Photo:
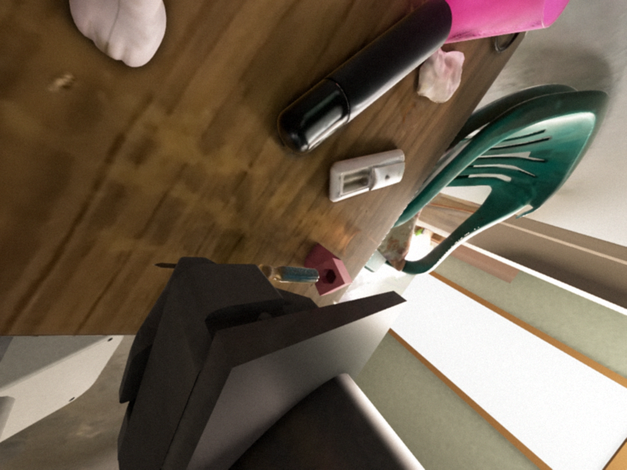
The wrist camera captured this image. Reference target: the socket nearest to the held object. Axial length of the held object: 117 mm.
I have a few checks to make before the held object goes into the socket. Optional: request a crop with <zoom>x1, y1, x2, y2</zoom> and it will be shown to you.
<zoom>240, 230, 340, 330</zoom>
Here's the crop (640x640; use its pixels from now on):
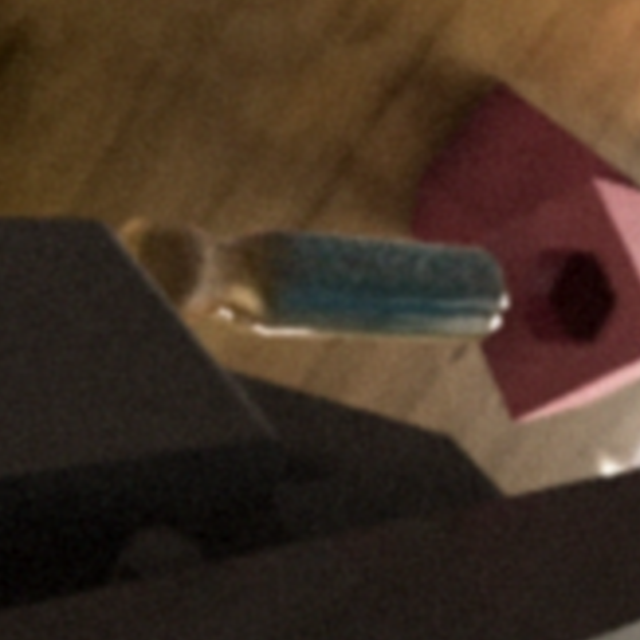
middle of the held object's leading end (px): (485, 295)
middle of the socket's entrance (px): (564, 296)
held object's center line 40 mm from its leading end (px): (240, 278)
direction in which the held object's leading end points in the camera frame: [0.74, 0.18, 0.64]
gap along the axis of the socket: 18 mm
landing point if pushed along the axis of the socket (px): (526, 295)
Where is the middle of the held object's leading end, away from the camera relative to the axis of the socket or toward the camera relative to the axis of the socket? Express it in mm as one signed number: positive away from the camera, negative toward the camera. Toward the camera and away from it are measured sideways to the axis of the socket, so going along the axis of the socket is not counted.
+6
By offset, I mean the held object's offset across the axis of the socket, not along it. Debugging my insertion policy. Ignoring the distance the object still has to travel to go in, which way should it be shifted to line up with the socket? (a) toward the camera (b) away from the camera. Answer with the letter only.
a
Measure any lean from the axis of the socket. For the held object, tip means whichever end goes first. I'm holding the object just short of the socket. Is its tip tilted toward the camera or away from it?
Toward the camera.
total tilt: 27 degrees
